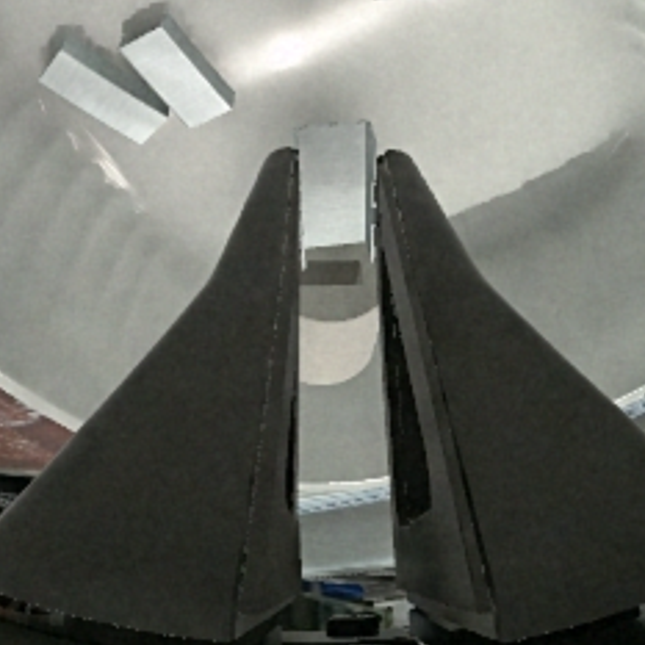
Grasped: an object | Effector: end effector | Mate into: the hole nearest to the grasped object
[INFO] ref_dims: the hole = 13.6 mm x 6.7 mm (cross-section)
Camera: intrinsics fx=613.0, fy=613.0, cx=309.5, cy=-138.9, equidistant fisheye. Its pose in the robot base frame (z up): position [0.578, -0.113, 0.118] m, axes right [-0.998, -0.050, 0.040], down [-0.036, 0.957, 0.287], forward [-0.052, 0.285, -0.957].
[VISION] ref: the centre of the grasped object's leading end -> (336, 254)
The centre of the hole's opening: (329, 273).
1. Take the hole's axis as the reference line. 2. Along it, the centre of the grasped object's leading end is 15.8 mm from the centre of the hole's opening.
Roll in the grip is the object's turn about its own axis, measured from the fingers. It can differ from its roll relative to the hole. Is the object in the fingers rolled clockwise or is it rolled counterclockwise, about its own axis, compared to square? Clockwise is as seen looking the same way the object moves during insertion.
counterclockwise
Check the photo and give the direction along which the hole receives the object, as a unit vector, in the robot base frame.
[0.00, 1.00, 0.00]
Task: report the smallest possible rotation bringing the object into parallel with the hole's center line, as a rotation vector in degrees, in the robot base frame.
[-5, 0, -5]
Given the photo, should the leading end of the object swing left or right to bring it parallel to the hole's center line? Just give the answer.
left
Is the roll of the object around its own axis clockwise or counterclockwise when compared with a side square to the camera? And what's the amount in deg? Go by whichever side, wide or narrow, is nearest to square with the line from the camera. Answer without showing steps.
counterclockwise, 7°
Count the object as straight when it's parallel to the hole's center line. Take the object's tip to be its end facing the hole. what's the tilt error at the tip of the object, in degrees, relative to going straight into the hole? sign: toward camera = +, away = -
+5°
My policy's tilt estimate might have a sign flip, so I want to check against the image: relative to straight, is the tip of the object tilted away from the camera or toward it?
The tip is tilted toward the camera.
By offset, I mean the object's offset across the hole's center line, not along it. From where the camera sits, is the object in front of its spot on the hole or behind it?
in front
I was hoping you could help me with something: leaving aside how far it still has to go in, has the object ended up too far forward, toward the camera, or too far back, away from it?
forward
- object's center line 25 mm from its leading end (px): (333, 155)
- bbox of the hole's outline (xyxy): [296, 260, 363, 285]
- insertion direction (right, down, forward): [-0.05, 0.96, 0.28]
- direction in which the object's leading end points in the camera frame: [0.04, 0.98, 0.20]
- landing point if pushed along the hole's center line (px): (330, 297)
